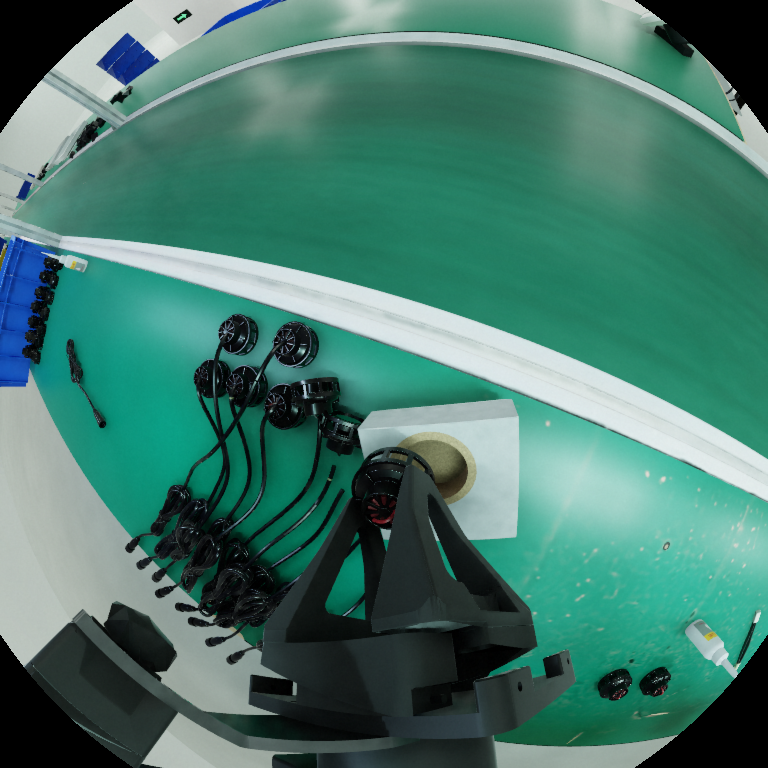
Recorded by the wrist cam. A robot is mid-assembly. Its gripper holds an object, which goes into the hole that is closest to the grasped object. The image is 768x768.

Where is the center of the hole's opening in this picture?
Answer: (432, 471)

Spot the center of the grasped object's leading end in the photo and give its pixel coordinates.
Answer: (397, 479)

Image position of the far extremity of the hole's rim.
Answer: (422, 498)

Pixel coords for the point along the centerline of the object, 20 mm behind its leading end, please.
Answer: (387, 504)

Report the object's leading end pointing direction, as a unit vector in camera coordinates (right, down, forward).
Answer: [0.24, -0.30, 0.92]

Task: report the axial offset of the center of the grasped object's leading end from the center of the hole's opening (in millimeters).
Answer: 22.4

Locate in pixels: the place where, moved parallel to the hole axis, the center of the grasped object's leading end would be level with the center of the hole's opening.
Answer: (405, 458)

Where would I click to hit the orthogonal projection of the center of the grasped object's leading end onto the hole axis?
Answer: (426, 494)

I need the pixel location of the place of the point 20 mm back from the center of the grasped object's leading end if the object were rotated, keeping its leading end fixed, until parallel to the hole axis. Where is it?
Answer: (387, 503)

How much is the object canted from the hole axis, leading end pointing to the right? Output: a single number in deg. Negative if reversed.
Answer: -1

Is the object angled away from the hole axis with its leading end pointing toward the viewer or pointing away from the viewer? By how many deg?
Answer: 1° toward

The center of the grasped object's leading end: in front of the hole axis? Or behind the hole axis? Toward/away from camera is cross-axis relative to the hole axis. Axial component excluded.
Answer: in front

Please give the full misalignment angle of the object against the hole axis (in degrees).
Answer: 1
